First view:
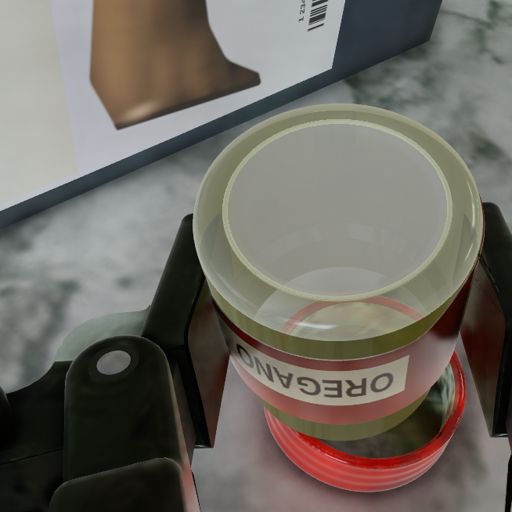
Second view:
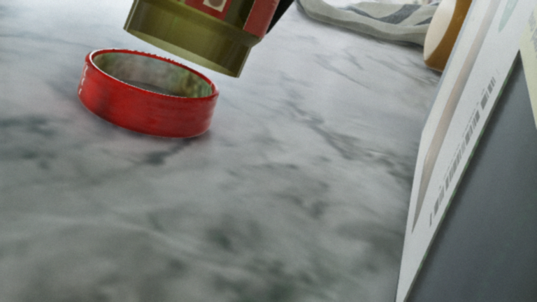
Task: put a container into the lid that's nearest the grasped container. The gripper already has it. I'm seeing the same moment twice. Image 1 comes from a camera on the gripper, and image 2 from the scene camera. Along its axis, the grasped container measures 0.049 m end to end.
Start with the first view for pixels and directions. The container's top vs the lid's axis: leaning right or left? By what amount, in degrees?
Left, 8 degrees

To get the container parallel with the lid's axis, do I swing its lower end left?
Yes

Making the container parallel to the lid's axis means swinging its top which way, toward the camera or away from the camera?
Away

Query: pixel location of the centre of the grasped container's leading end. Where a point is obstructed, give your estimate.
(341, 347)

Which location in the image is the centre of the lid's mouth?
(369, 371)

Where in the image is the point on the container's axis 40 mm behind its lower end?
(337, 234)

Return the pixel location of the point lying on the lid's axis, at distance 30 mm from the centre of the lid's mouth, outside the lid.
(401, 288)

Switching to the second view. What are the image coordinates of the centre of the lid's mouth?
(154, 72)

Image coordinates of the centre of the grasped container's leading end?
(182, 53)

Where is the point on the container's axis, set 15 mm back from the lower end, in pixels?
(199, 10)

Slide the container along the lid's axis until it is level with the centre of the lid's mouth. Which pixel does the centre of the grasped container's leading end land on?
(176, 75)

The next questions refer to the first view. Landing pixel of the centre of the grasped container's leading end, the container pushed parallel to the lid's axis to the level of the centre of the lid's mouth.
(335, 367)
